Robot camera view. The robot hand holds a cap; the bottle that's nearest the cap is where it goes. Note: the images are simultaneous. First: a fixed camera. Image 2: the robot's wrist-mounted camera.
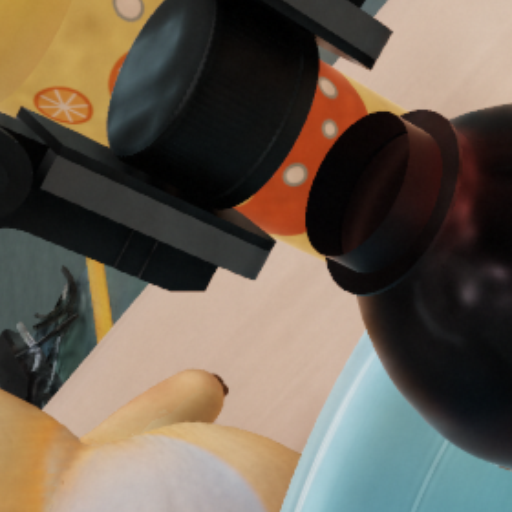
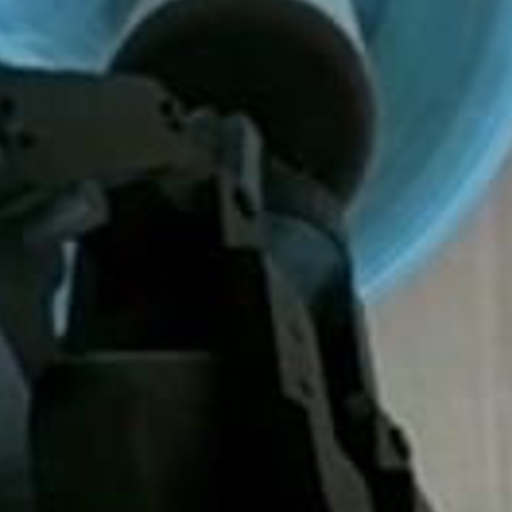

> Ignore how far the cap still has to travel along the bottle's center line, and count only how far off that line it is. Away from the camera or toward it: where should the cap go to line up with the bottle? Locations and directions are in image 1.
Toward it

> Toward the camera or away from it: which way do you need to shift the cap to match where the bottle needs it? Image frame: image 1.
Toward

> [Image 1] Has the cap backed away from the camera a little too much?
Yes

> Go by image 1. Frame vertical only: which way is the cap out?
Toward the top

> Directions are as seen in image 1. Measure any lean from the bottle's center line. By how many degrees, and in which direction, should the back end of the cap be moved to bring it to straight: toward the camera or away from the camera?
2°, toward the camera
